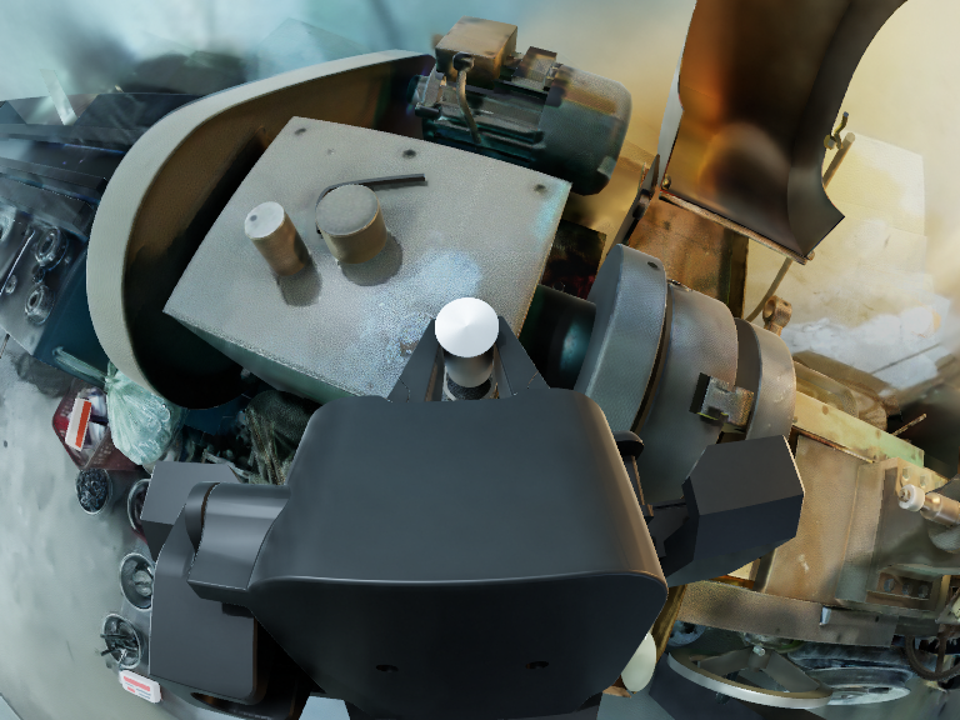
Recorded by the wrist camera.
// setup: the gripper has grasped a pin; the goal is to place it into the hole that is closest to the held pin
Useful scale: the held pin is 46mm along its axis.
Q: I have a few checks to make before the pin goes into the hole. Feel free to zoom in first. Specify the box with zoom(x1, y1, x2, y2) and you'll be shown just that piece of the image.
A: zoom(400, 330, 540, 470)
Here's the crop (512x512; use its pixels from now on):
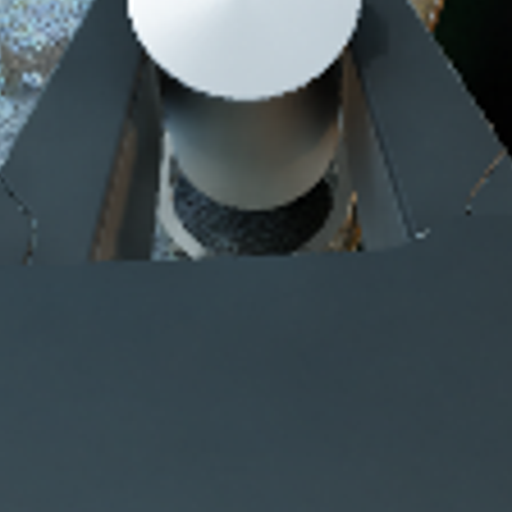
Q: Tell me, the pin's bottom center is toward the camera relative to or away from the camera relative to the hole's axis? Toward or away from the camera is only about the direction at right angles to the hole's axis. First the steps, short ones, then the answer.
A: Bottom at (254, 130), hole at (252, 178)
Gap along the axis ≈ 3.3 mm
Pushed straight in, it lands at (254, 138)
Its miss has a component of 40.6 px away from the camera
Scale that way ≈ 8.02 px/mm
Offset = 40.6 / 8.02 = 5.1 mm
So: away
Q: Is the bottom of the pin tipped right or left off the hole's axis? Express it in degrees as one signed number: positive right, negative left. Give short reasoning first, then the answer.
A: Bottom at (254, 130)
30 mm back along its center line: (248, 43)
If it were straight, that would be at (255, 42)
The difference has a component of 7.0 px left
At about 9.89 px/mm, that's 7.0 / 9.89 = 0.7 mm
Its tail end leans asin(0.7 / 30) = 1° that way, so its bottom points right
So: 1
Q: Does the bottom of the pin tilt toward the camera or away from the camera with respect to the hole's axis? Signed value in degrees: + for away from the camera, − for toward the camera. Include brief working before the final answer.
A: If it were straight, the pin would be seen about 17° from end-on
It's seen about 17° from end-on
Its tail end leans 17 - 17 = 0°
So: 0
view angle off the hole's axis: 16°
